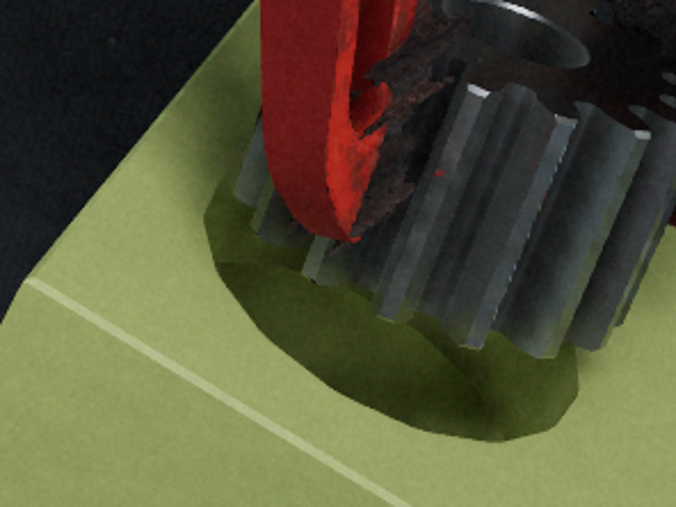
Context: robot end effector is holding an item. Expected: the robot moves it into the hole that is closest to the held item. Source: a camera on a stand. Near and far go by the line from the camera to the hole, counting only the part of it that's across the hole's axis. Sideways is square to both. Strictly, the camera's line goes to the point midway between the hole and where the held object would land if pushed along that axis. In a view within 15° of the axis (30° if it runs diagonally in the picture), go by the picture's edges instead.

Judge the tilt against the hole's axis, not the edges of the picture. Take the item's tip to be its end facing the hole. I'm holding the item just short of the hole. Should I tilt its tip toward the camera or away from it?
Away from the camera.
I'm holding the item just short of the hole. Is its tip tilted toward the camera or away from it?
Toward the camera.
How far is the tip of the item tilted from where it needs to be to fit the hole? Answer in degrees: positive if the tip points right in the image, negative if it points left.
+9°
